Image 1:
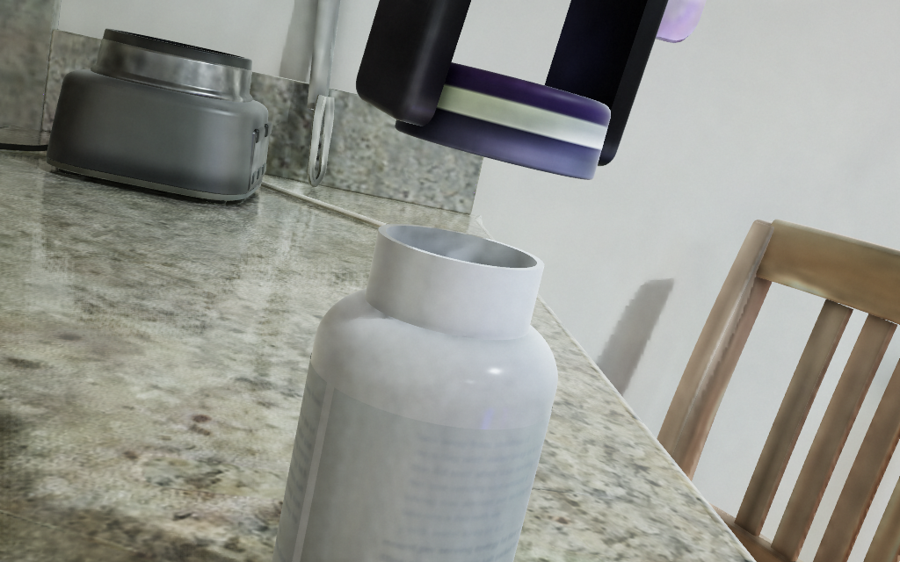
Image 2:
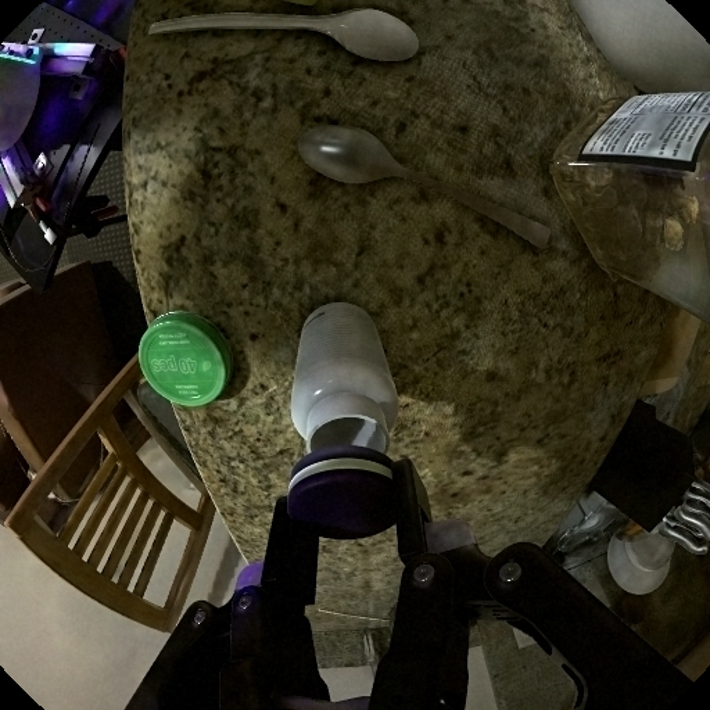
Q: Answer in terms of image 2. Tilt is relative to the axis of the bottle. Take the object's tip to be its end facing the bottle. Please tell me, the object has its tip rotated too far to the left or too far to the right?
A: Too far to the right.

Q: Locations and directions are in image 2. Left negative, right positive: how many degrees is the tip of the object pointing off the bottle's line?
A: 2.2°

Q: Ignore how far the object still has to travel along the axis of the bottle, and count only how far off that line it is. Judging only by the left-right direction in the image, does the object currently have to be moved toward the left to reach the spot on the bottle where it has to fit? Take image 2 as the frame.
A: No
